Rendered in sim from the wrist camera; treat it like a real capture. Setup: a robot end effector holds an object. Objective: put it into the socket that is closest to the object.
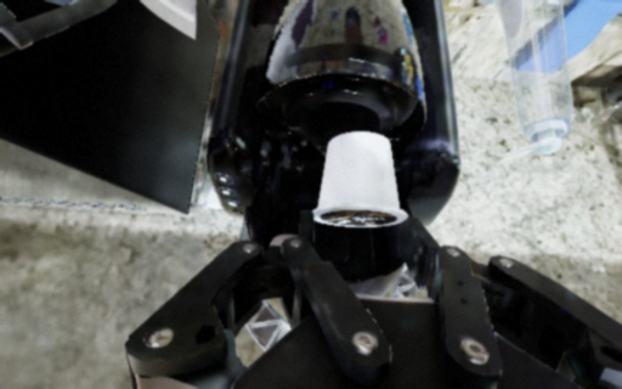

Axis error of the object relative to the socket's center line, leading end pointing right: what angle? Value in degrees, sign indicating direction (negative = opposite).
-1
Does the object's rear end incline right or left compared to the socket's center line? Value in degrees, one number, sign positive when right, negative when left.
+1
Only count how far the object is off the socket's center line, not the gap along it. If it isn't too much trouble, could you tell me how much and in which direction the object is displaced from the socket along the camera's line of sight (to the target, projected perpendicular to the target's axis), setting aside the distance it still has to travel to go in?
8 mm away from the camera
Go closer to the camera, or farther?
Closer.
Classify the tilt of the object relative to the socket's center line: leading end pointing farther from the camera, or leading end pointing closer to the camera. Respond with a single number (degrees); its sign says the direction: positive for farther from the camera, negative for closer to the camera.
+2
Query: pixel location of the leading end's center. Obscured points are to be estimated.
(358, 146)
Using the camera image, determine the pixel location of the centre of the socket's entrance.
(338, 123)
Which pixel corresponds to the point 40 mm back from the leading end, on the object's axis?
(358, 213)
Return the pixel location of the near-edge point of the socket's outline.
(337, 101)
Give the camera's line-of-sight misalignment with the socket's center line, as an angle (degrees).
63°
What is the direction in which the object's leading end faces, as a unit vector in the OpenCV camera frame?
[0.05, -0.96, 0.27]
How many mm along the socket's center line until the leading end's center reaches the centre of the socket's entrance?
10 mm
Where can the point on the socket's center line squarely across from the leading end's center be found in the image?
(337, 139)
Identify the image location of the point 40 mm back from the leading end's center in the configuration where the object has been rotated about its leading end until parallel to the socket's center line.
(356, 213)
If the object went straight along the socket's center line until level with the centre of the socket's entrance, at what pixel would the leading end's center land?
(359, 130)
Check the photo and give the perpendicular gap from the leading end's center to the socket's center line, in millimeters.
15 mm
